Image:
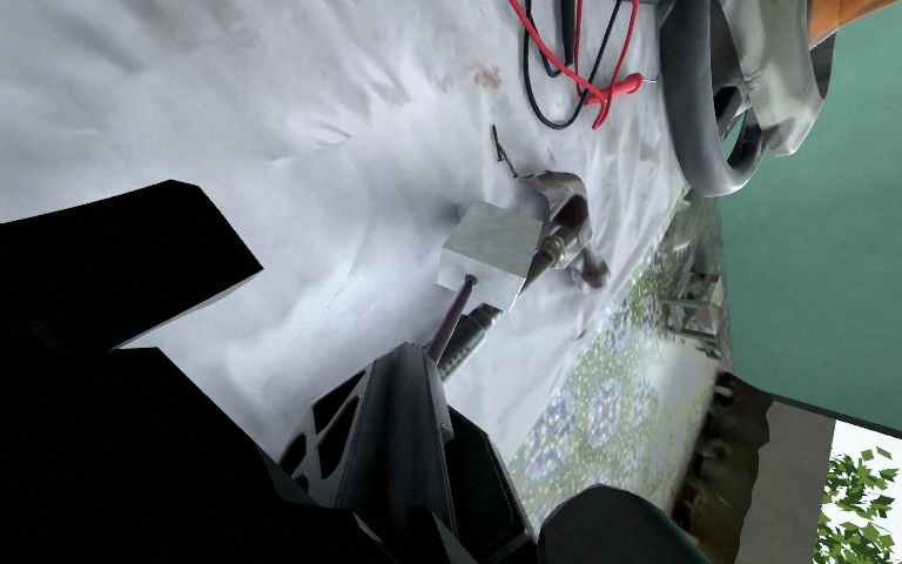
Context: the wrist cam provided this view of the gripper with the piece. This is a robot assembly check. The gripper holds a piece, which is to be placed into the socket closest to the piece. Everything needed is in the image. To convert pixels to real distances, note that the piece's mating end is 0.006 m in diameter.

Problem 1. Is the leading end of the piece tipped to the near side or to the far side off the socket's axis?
Near side
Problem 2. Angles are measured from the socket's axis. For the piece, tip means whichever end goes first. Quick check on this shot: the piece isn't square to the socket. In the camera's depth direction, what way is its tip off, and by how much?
Toward the camera, 3.4°
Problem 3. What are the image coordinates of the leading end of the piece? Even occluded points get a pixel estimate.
(469, 281)
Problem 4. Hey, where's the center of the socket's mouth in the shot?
(470, 279)
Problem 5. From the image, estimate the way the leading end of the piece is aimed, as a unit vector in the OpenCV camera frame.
[0.39, -0.68, 0.62]
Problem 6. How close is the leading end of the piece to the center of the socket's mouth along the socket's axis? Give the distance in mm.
1.1 mm
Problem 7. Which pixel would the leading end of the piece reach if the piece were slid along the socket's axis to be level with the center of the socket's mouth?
(470, 280)
